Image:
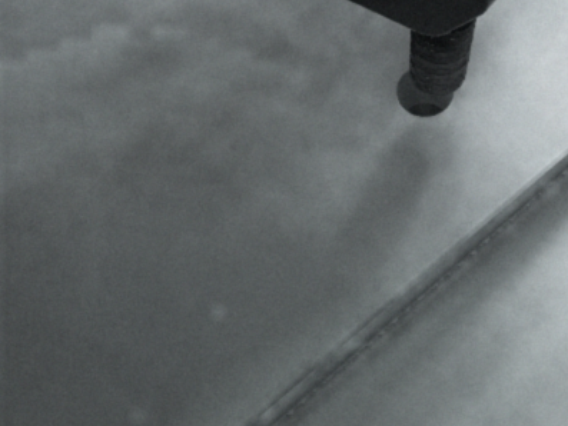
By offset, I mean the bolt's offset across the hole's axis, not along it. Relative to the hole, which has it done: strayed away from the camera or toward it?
toward
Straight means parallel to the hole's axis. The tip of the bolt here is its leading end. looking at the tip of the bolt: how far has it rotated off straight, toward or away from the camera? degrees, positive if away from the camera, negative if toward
-5.1°
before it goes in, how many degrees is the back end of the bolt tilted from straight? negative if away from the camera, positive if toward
-5.1°
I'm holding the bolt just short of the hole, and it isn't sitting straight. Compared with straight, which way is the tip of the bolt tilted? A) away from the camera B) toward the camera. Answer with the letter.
B
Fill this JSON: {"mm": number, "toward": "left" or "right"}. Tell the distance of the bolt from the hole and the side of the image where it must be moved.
{"mm": 2, "toward": "left"}
